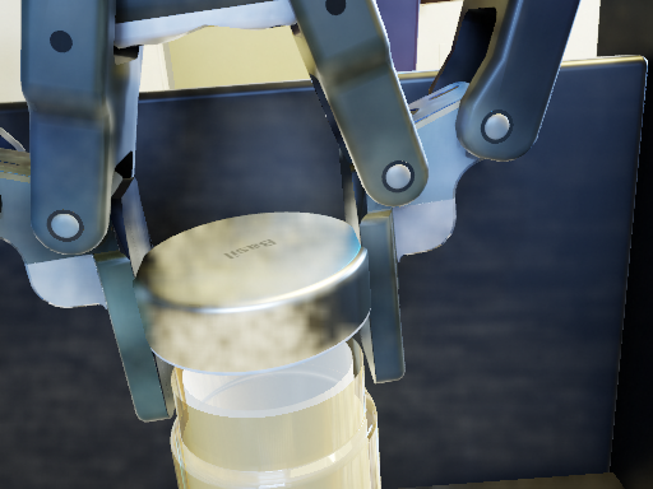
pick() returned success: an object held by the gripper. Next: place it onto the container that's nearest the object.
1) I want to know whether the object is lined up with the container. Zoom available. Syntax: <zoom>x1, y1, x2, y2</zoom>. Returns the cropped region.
<zoom>70, 129, 430, 489</zoom>
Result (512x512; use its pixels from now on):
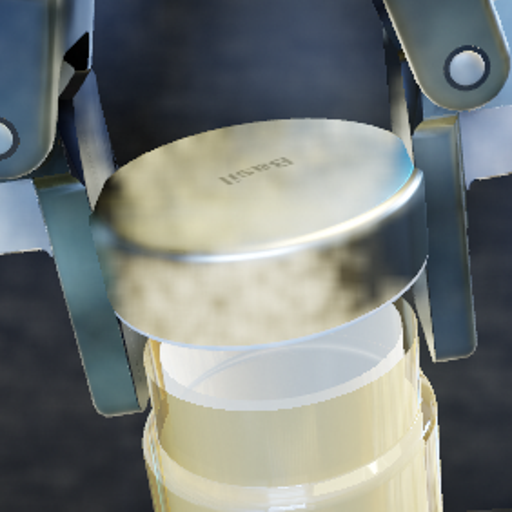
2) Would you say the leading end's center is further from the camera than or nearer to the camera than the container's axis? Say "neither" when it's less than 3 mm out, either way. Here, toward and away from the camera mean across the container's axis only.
neither
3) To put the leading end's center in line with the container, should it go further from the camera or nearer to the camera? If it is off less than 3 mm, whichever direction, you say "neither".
neither
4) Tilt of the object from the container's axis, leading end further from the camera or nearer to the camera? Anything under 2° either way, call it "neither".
Further
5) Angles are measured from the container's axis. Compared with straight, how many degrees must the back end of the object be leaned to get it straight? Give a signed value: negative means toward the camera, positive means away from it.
+4.4°
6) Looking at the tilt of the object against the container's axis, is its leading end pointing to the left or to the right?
Right
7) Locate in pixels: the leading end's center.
(270, 258)
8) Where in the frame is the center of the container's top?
(289, 398)
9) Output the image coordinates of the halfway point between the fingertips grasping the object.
(292, 360)
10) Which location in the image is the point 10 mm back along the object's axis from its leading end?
(260, 193)
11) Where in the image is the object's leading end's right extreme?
(425, 233)
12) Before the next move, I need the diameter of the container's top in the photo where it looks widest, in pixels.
288 px
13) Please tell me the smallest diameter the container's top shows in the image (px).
163 px
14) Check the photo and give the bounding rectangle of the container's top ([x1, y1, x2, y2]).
[146, 329, 429, 494]
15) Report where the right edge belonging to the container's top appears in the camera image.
(428, 378)
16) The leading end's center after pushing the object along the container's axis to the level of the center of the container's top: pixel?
(287, 400)
